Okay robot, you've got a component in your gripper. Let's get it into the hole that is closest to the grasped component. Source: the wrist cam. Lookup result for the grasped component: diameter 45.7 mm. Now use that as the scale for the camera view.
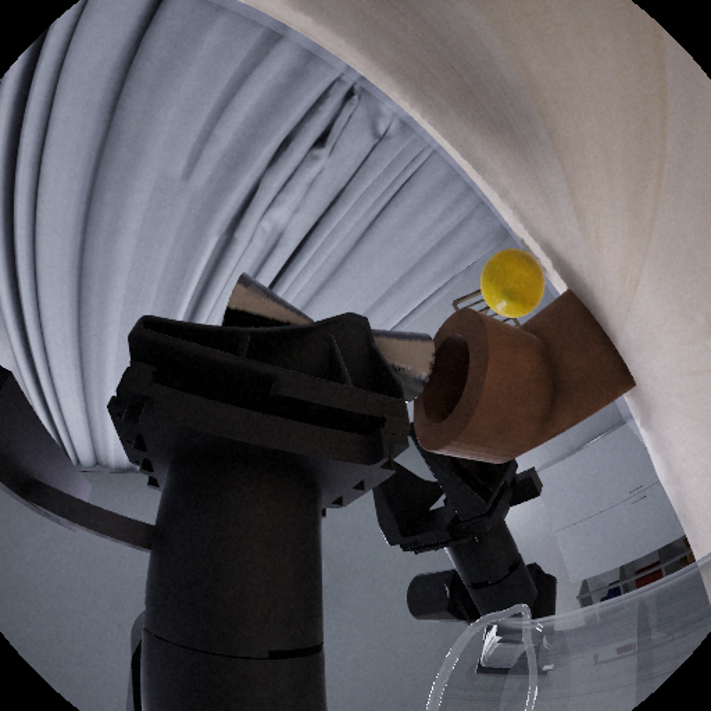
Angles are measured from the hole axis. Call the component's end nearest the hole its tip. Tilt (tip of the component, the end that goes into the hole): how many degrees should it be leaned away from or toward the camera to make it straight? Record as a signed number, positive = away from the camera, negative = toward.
-9°
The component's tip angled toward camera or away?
away
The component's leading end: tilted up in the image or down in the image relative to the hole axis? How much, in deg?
Down, 2°
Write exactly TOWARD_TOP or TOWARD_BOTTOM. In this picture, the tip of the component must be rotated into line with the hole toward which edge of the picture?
TOWARD_TOP
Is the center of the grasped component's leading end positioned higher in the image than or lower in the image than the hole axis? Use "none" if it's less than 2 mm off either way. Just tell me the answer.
none
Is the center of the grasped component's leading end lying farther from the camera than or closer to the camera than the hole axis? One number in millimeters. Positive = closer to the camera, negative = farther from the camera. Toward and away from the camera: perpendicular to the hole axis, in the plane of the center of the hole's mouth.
-29.2
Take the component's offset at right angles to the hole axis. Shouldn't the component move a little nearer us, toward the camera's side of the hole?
Yes
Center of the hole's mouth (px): [443, 378]
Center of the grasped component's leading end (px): [414, 367]
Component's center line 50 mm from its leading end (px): [340, 342]
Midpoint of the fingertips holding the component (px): [346, 333]
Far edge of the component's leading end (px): [399, 363]
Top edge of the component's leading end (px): [425, 333]
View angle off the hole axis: 65°
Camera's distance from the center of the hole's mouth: 17.1 cm
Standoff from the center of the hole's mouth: 8.2 mm
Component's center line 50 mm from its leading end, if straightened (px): [337, 345]
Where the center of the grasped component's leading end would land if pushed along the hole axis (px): [425, 371]
